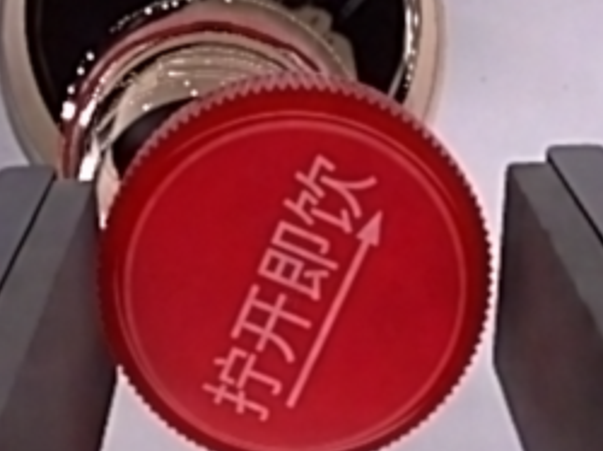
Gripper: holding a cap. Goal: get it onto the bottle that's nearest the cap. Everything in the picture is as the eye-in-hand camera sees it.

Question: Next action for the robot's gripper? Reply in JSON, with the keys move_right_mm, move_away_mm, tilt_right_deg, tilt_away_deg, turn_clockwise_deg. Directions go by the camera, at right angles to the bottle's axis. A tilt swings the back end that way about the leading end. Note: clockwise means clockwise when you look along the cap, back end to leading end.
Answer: {"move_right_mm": -7.3, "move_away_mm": 0.8, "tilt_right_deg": 1, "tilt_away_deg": 10, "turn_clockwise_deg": 0}
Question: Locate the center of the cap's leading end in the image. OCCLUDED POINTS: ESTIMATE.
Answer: (291, 256)
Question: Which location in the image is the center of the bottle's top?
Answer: (208, 214)
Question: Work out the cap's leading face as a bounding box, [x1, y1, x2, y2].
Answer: [113, 70, 471, 422]
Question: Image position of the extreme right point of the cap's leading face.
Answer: (471, 257)
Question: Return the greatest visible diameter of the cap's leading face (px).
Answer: 358
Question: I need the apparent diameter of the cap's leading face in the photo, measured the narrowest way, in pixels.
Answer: 350
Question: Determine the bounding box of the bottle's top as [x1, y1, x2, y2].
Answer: [73, 79, 344, 335]
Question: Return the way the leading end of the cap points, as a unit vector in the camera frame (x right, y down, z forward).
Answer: [0.01, -0.34, 0.94]
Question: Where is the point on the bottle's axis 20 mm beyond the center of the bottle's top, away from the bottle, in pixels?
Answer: (200, 308)
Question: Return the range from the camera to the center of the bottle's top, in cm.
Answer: 10.5 cm
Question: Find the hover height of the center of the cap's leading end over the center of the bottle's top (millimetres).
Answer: 11.7
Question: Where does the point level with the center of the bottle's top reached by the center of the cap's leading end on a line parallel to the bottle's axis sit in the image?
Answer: (287, 206)
